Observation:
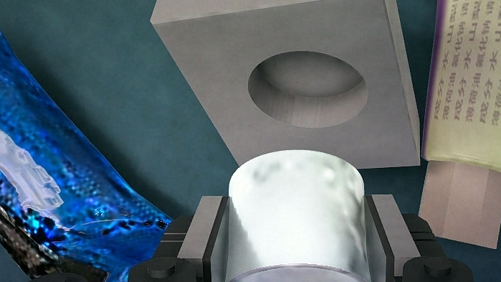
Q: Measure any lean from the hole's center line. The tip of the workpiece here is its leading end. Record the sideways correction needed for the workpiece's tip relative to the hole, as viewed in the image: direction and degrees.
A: Right, 6.4°
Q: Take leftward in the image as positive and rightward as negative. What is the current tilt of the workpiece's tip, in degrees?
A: 6.4°
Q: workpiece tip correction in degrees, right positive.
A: 6.4
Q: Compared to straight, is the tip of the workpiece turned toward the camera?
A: No
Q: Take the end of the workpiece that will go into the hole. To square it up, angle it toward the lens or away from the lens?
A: Toward the lens
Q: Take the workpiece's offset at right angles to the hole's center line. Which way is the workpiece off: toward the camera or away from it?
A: Toward the camera, 6.0 mm.
